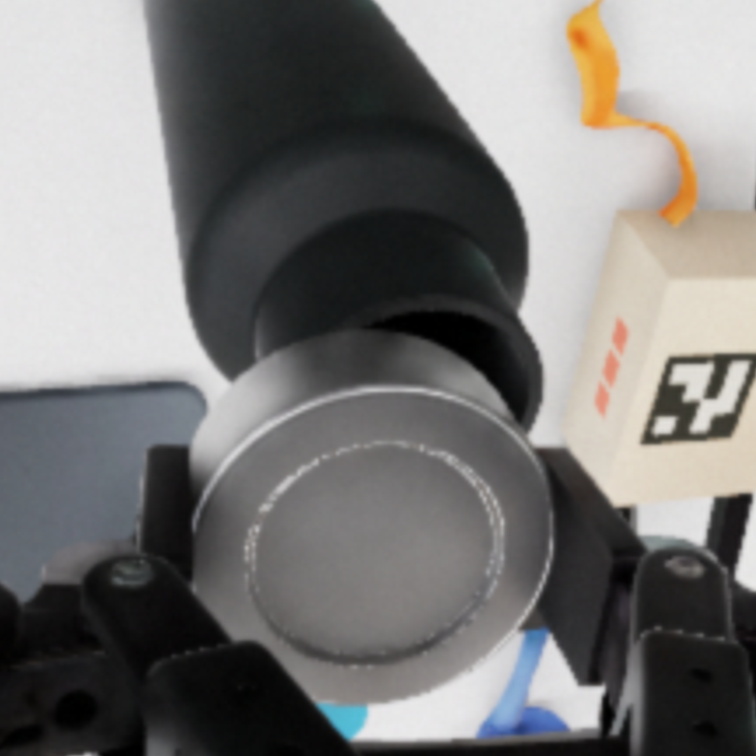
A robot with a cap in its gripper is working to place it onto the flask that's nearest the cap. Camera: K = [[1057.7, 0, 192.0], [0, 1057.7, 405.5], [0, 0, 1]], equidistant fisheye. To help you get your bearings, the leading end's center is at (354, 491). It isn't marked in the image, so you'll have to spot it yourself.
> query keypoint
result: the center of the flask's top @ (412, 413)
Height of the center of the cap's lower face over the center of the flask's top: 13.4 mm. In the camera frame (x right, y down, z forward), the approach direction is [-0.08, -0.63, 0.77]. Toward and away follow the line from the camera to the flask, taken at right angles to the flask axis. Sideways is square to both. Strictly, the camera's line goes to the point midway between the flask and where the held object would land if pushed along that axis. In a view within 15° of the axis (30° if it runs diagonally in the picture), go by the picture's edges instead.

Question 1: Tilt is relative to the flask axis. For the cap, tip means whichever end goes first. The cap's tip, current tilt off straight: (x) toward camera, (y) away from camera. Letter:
y
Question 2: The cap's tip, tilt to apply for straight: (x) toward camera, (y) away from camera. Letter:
x
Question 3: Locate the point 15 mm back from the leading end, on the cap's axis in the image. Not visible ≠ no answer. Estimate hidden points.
(369, 538)
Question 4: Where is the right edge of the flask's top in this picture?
(544, 368)
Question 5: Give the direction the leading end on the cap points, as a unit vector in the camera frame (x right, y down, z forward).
[-0.01, -0.40, 0.92]
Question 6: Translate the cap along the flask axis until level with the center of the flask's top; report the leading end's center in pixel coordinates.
(339, 437)
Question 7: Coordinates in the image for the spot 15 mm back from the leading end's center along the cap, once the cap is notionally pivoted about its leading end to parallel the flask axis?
(373, 558)
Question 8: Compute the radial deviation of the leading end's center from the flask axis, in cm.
1.33
